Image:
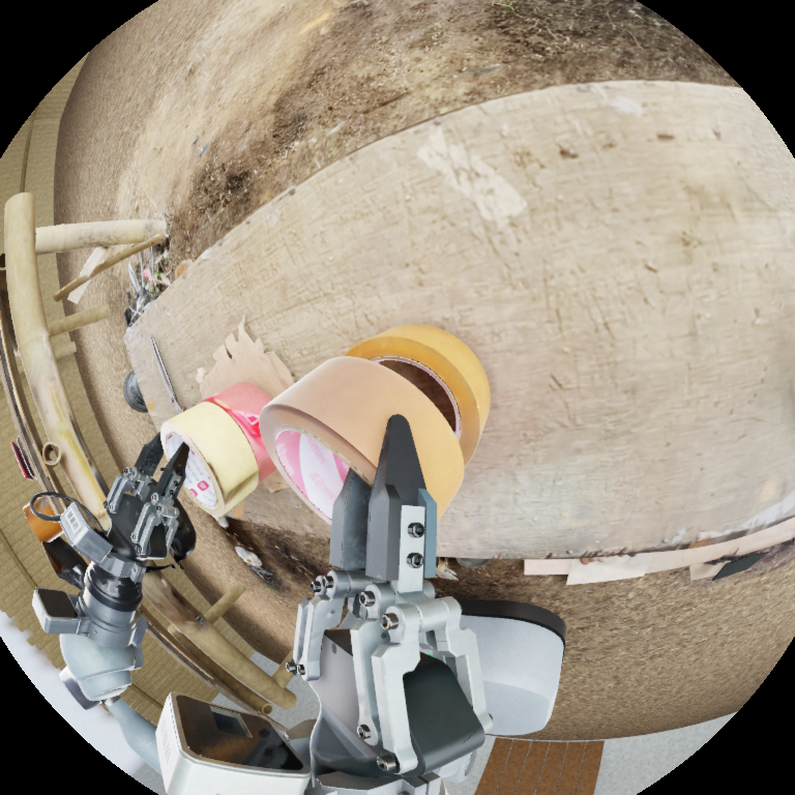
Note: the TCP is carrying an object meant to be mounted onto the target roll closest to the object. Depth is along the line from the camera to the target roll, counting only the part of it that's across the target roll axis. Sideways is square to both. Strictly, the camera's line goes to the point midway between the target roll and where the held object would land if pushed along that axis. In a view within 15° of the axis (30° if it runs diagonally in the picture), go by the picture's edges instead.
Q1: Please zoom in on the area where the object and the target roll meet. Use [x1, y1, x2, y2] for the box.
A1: [250, 300, 530, 580]
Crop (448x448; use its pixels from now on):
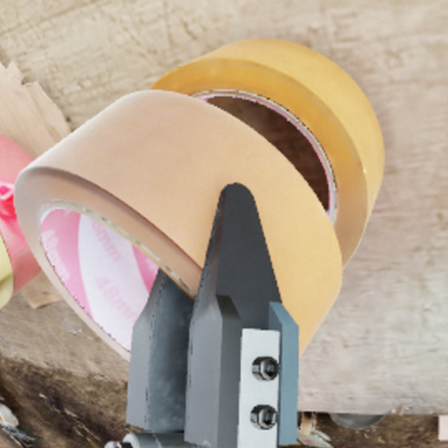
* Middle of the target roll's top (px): [234, 190]
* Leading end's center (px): [206, 221]
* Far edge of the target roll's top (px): [170, 259]
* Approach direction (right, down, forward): [0.39, -0.37, 0.84]
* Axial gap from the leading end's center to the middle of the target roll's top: 24.2 mm
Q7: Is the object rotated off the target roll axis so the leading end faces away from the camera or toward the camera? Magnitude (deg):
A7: Toward, 17°
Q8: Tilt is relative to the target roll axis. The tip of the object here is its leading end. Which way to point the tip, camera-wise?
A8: Away from the camera.
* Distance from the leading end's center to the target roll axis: 0.8 mm
